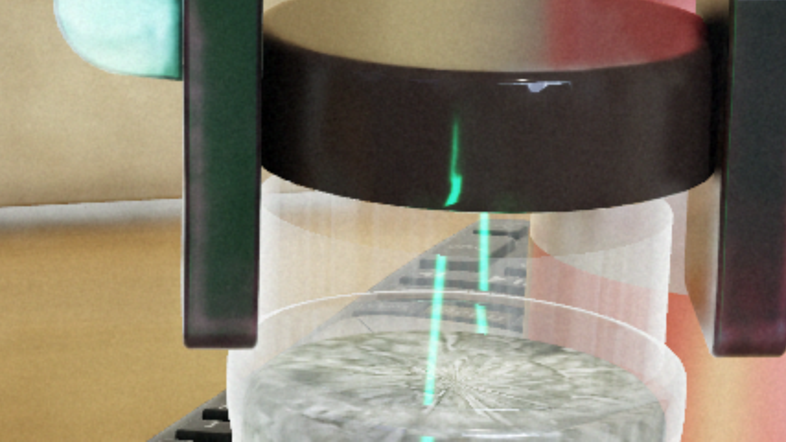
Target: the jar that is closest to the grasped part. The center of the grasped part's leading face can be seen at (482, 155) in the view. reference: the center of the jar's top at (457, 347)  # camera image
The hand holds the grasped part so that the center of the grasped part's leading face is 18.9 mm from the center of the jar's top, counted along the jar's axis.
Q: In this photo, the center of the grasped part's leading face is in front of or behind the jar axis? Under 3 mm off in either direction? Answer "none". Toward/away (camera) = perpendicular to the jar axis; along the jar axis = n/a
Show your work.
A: Bottom at (482, 155), jar at (457, 347)
Gap along the axis ≈ 18.9 mm
Pushed straight on, it lands at (473, 344)
Its miss has a component of 4.2 px away from the viewer
Scale that way ≈ 3.0 px/mm
Offset = 4.2 / 3.0 = 1.4 mm
=> none
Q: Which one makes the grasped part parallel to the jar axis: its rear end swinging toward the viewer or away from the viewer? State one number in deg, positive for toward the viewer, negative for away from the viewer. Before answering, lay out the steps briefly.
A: Bottom at (482, 155)
10 mm back along its center line: (485, 53)
If it were straight, that would be at (488, 53)
The difference has a component of 0.0 px away from the viewer
At about 2.2 px/mm, that's 0.0 / 2.2 = 0.0 mm
Its rear end leans asin(0.0 / 10) = 0° that way
=> 0
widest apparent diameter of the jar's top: 451 px
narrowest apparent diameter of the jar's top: 131 px
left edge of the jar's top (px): (230, 335)
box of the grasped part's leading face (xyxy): [250, 103, 718, 214]
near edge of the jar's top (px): (453, 418)
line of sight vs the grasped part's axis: 76°
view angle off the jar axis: 73°
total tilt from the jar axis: 1°
